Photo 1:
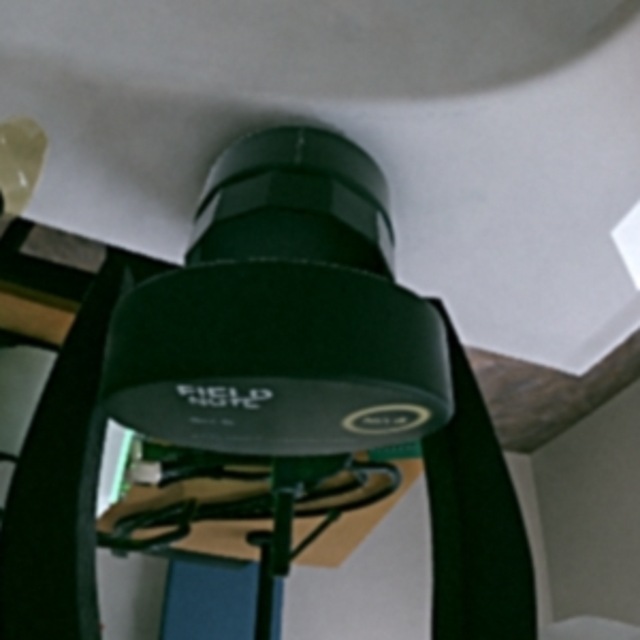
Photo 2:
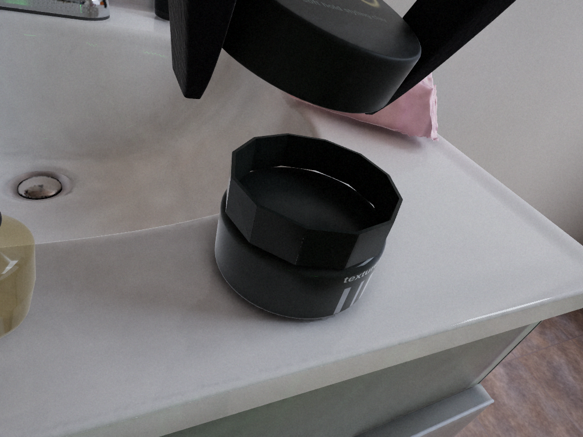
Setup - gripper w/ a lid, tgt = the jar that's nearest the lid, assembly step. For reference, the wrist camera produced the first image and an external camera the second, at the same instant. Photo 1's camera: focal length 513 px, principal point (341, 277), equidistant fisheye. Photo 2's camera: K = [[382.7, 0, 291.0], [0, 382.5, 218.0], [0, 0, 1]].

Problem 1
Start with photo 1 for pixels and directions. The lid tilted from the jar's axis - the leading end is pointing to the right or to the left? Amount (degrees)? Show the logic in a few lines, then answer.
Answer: Leading end at (277, 341)
10 mm back along its center line: (276, 385)
If it were straight, that would be at (272, 380)
The difference has a component of 3.9 px to the right
At about 4.73 px/mm, that's 3.9 / 4.73 = 0.8 mm
Its rear end leans asin(0.8 / 10) = 5° that way, so its leading end points to the left
So: left, 5°

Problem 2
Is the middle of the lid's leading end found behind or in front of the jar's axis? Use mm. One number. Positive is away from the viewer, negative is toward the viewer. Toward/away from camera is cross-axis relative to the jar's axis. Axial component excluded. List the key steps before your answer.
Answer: Photo 1: leading end at (277, 341), jar at (287, 290)
Photo 2: leading end at (299, 46), jar at (317, 175)
Let g be the gap along the axis, d the offset away from photo 1's camera, and s the offset to the right in photo 1
s ≈ -1.0 mm
In photo 1 it looks 11.6 mm out along the axis: 0.75 g + 0.66 d = 11.6
In photo 2 it looks 41.0 mm out along the axis: 0.87 g - 0.33 d + 0.37 s = 41.0
Solving: g = 37.9 mm, d = -25.5 mm
So: -25.5

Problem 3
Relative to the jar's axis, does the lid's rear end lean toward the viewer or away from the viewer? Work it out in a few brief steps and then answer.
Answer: If it were straight, the lid would be seen about 54° from end-on
It's seen about 68° from end-on
Its rear end leans 68 - 54 = 14° away from the viewer, so its leading end points toward the viewer
So: away

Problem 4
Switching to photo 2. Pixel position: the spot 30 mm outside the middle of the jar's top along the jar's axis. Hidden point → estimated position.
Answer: (341, 98)

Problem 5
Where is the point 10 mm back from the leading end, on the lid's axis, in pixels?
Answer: (312, 18)

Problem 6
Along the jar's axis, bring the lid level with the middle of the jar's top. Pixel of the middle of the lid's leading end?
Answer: (277, 142)

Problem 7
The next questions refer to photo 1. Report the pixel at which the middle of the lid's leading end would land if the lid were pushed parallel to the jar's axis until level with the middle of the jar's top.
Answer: (291, 228)

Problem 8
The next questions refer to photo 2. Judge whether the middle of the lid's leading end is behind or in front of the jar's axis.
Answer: behind

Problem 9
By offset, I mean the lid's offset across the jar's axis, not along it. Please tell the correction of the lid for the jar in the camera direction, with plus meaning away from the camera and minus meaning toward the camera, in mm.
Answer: -17.6 mm
